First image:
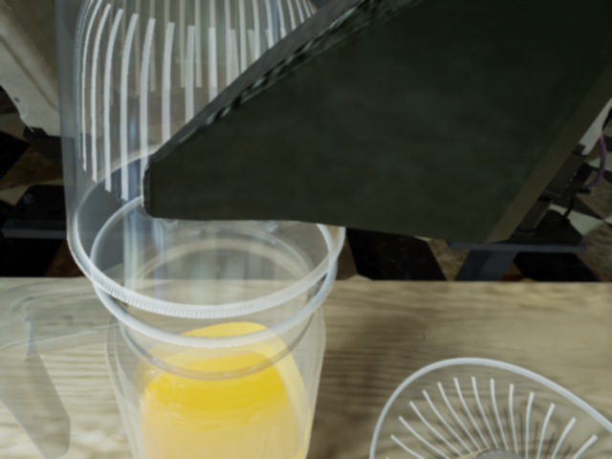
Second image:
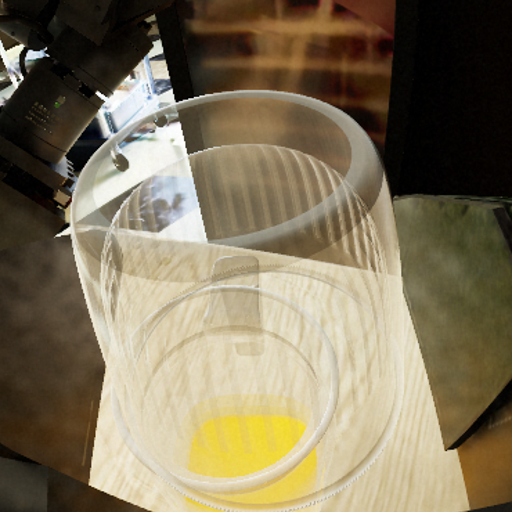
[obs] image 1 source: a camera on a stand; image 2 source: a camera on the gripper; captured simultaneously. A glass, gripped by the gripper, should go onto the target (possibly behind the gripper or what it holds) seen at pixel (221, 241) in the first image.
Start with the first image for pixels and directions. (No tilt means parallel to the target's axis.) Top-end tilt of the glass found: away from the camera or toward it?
The top end is tilted 2° toward the camera.
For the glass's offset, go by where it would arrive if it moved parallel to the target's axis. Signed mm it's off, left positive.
2 mm
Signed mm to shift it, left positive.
-2 mm
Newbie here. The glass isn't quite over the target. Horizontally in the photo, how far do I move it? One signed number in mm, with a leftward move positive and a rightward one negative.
-2 mm
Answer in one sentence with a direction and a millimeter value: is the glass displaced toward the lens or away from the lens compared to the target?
It is displaced 13 mm away from the lens.
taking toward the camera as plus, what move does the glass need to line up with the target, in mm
+13 mm
